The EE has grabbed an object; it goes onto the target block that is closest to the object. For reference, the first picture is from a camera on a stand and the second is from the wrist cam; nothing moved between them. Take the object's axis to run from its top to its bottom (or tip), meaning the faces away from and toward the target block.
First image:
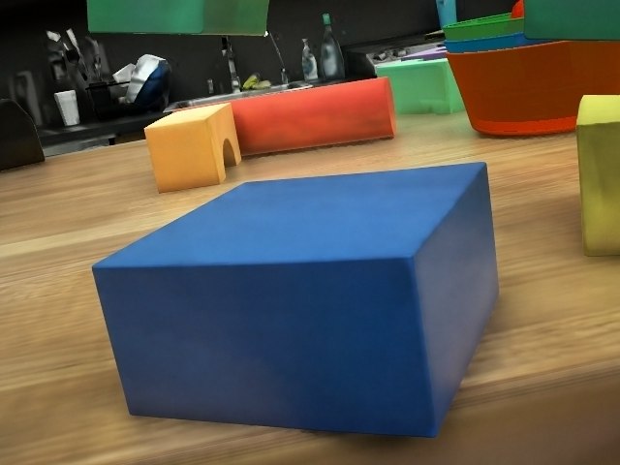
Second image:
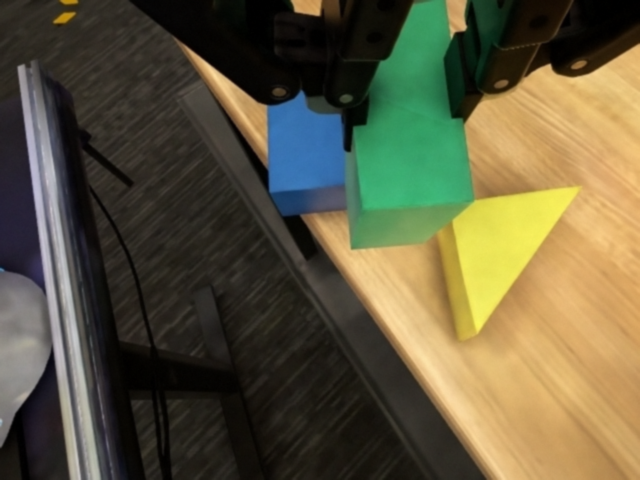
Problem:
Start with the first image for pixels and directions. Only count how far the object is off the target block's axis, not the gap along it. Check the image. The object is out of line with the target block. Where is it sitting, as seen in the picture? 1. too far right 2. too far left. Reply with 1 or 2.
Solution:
1

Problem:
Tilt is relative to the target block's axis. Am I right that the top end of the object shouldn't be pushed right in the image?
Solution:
Yes

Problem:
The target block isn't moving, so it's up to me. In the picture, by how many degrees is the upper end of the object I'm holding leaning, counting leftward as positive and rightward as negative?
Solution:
-10°

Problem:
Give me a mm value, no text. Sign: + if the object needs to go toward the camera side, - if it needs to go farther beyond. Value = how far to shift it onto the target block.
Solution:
22

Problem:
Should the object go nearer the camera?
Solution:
Yes
